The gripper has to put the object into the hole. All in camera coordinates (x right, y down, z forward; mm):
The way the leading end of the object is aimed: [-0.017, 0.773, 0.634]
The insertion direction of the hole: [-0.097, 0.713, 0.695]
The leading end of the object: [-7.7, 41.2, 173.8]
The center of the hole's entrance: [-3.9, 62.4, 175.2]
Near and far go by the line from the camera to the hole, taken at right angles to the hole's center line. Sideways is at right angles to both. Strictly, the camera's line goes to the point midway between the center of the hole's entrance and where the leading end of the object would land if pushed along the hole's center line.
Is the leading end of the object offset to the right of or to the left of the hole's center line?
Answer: left
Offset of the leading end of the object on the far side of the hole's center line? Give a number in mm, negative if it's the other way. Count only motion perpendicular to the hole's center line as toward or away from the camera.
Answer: 13.2
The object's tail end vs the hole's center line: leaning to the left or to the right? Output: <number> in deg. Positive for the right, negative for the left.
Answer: -5
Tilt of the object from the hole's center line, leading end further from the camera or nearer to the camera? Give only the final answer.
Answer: nearer
